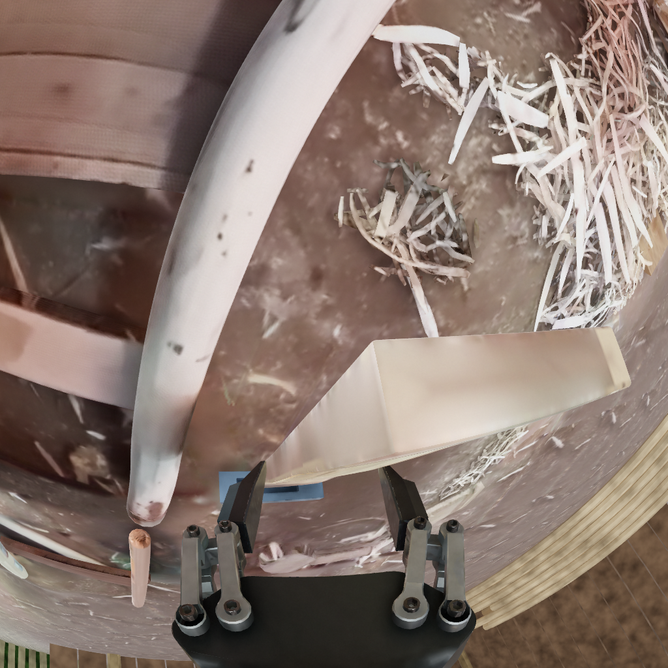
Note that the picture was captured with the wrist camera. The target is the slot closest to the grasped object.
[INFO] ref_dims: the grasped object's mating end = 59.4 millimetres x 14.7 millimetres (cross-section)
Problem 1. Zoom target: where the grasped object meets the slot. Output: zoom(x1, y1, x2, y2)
zoom(160, 380, 350, 570)
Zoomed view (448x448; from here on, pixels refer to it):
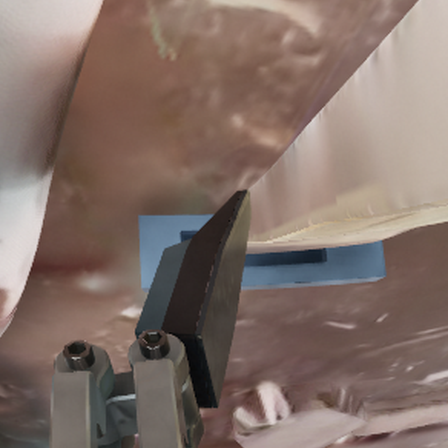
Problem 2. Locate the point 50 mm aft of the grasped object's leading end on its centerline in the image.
(320, 227)
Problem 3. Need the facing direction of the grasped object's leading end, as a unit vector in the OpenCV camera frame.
[-0.26, 0.44, 0.86]
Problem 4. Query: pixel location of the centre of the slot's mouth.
(253, 247)
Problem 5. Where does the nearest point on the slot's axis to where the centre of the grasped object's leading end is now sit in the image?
(255, 244)
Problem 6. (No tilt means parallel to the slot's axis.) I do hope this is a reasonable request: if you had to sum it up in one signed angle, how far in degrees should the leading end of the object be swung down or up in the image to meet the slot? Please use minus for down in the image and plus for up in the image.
-6°
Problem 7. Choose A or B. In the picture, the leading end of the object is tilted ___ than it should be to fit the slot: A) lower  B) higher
B
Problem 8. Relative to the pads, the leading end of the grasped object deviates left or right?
Left
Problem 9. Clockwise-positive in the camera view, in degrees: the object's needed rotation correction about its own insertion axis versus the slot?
2°
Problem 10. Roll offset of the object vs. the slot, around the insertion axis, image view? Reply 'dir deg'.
ccw 2
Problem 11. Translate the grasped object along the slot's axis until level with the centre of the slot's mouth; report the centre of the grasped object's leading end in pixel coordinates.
(298, 237)
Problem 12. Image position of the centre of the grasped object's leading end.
(301, 233)
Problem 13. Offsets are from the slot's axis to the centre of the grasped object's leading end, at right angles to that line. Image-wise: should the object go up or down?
Down
